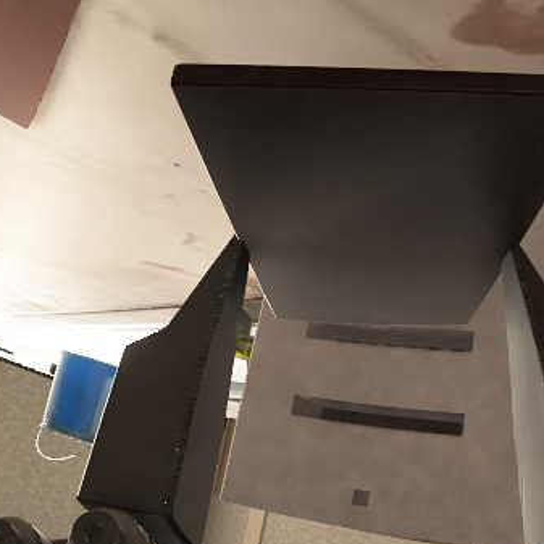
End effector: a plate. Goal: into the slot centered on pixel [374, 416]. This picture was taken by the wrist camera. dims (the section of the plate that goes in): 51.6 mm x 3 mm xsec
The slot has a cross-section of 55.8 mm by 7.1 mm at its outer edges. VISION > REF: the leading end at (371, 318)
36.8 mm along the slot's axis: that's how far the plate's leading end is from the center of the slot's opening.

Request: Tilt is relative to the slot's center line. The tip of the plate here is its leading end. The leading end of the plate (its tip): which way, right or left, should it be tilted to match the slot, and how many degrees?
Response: Right, 15°
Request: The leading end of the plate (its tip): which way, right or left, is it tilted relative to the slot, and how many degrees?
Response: Left, 15°
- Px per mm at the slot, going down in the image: 3.1
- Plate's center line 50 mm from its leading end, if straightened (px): (310, 251)
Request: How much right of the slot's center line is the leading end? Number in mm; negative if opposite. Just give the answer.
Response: 8.6
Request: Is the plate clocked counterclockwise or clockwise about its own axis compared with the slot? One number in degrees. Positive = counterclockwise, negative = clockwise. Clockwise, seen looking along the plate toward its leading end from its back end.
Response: 7
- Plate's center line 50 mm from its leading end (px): (376, 256)
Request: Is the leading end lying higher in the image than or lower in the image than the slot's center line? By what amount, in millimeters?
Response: Higher, 21.6 mm
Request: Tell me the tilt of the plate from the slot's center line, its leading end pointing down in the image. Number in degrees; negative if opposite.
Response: -2
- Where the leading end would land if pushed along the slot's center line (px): (399, 348)
